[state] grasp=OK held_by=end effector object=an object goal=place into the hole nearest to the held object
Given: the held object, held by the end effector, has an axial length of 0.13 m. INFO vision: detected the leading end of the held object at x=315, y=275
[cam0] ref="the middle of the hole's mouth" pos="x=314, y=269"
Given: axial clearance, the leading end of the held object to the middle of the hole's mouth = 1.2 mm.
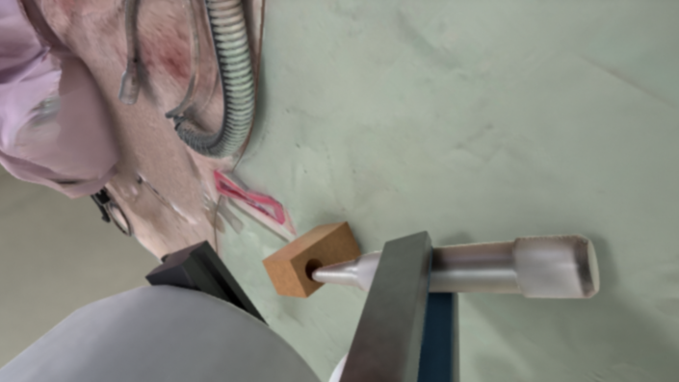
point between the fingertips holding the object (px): x=421, y=269

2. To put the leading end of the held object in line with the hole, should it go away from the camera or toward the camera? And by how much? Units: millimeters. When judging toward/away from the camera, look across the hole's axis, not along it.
away, 0.5 mm
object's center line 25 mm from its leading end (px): x=348, y=274
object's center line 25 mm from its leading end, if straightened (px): x=343, y=276
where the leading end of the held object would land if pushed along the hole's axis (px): x=313, y=275

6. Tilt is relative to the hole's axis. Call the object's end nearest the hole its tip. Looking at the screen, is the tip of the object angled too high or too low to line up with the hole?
Too low

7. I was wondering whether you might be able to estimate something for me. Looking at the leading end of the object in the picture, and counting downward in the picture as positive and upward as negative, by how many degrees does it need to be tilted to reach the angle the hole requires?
-3°

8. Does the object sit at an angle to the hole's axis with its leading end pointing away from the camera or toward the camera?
toward

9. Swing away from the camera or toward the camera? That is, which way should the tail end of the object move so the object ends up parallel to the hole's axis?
toward
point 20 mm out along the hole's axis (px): x=336, y=270
